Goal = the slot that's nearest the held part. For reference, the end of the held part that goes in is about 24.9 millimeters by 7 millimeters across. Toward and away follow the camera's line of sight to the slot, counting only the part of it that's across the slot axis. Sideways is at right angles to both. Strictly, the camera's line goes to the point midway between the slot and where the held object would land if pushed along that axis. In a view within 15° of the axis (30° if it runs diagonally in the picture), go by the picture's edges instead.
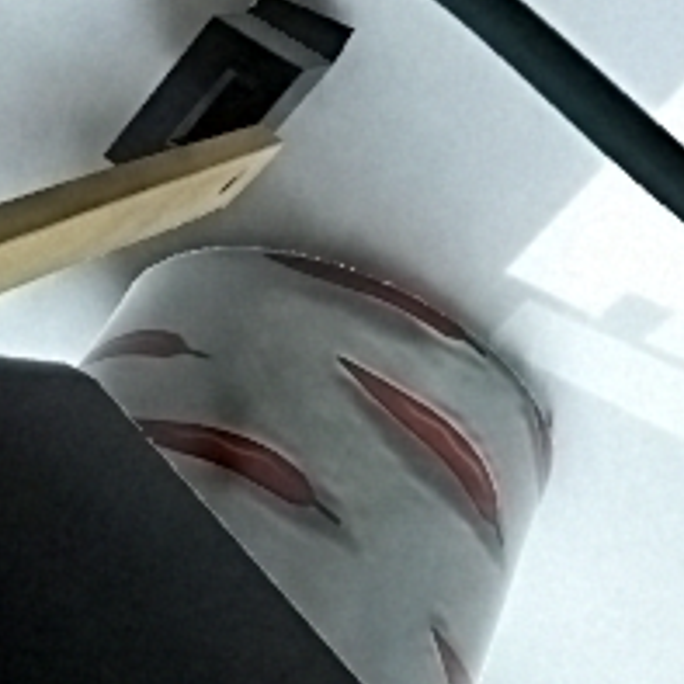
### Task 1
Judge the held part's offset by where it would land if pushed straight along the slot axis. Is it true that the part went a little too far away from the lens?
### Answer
No

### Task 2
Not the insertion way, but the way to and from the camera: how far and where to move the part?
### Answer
3.7 mm farther from the camera

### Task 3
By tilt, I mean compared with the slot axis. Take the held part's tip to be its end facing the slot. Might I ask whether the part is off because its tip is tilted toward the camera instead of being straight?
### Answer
Yes

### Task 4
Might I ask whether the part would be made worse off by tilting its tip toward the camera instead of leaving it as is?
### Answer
Yes

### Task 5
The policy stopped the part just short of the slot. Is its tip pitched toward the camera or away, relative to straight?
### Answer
Its tip is pitched toward the camera.

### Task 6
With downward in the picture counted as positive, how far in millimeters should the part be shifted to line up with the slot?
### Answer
-16.0 mm

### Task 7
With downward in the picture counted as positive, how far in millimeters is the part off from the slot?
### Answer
+16.0 mm
